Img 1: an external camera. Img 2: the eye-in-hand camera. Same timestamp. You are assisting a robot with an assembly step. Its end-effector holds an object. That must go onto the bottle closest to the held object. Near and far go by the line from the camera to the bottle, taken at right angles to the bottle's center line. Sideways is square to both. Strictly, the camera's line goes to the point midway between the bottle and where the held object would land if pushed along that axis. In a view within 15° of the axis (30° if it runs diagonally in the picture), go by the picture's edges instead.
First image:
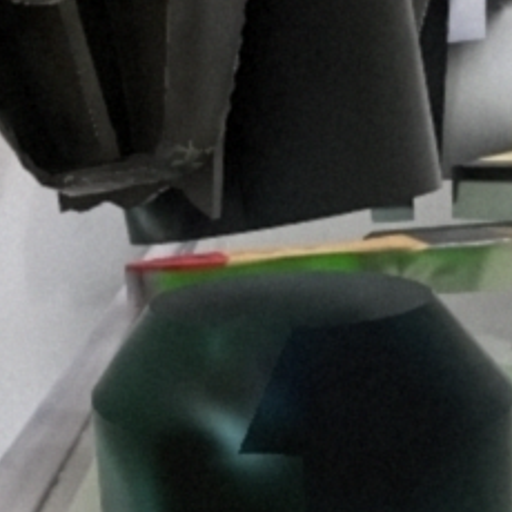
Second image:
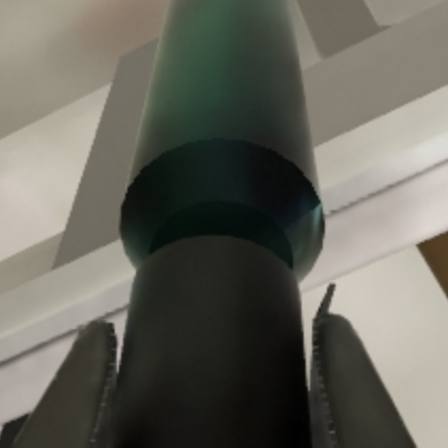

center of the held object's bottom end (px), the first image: (277, 215)
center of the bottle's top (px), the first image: (284, 296)
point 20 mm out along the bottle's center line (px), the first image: (269, 11)
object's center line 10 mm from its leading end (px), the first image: (252, 77)
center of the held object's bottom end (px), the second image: (215, 297)
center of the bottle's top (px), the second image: (220, 262)
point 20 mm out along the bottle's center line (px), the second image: (216, 391)
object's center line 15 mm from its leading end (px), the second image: (210, 415)
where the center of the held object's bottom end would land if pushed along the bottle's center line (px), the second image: (216, 265)
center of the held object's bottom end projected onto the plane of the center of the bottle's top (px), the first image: (281, 294)

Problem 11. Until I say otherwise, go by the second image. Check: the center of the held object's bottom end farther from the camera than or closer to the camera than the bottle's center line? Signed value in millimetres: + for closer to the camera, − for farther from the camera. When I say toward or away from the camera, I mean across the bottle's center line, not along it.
0

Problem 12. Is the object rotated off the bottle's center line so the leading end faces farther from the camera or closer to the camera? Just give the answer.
closer
